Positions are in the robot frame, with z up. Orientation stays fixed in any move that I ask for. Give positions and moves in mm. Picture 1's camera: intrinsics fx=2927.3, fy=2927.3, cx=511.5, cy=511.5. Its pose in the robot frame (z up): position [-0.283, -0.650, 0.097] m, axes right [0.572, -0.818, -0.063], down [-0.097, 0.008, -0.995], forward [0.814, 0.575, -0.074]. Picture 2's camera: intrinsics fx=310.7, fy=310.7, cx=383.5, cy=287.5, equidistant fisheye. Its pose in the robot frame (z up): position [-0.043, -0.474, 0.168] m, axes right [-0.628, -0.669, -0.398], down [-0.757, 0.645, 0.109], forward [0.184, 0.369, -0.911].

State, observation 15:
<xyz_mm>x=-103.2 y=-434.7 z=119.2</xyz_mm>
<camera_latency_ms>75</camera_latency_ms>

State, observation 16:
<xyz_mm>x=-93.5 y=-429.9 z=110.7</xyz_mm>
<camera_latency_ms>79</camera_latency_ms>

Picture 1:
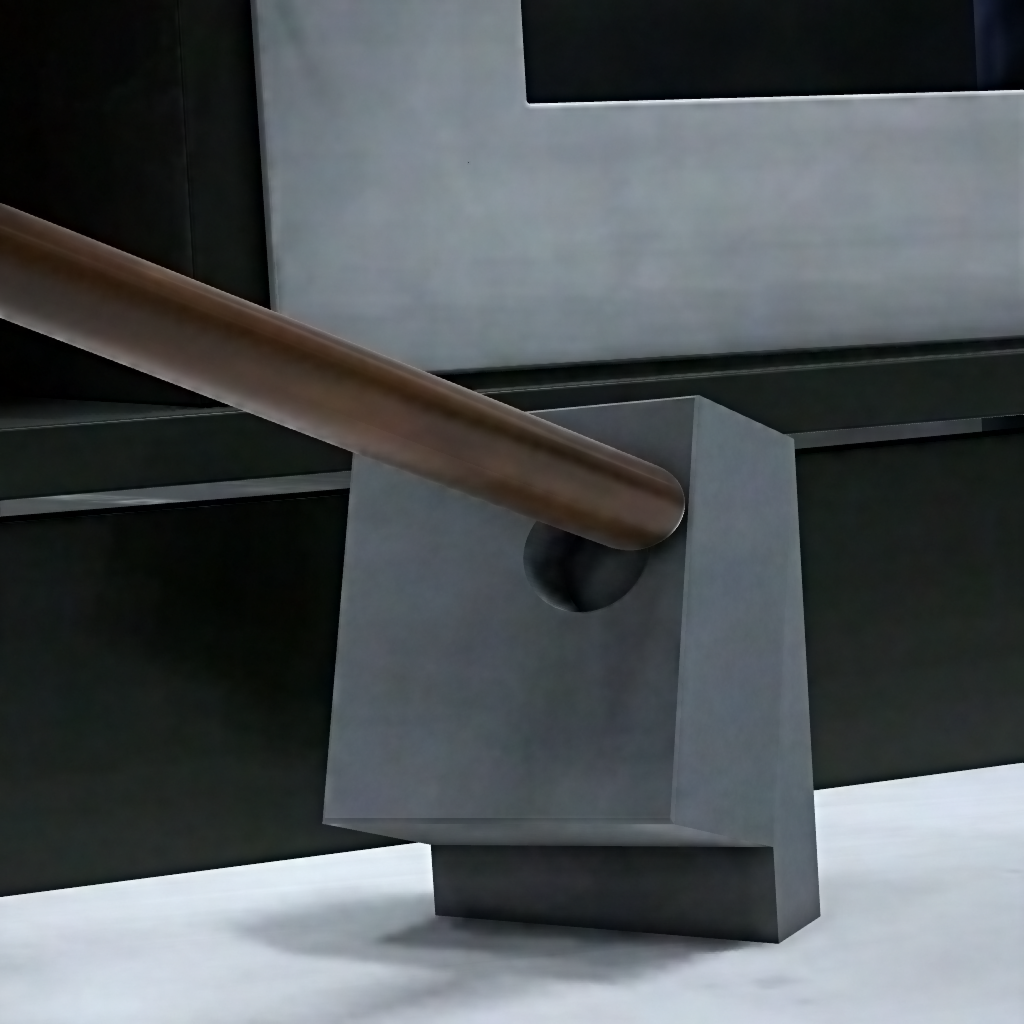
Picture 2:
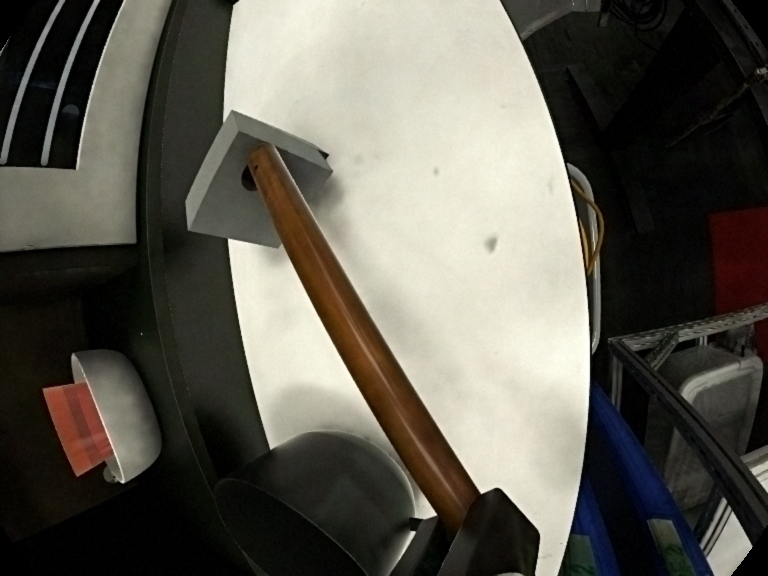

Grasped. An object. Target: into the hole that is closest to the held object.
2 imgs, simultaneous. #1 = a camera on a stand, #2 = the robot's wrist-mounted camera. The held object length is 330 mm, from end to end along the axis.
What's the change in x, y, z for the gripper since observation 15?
x=9.7 y=4.8 z=-8.5
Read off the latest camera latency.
79 ms
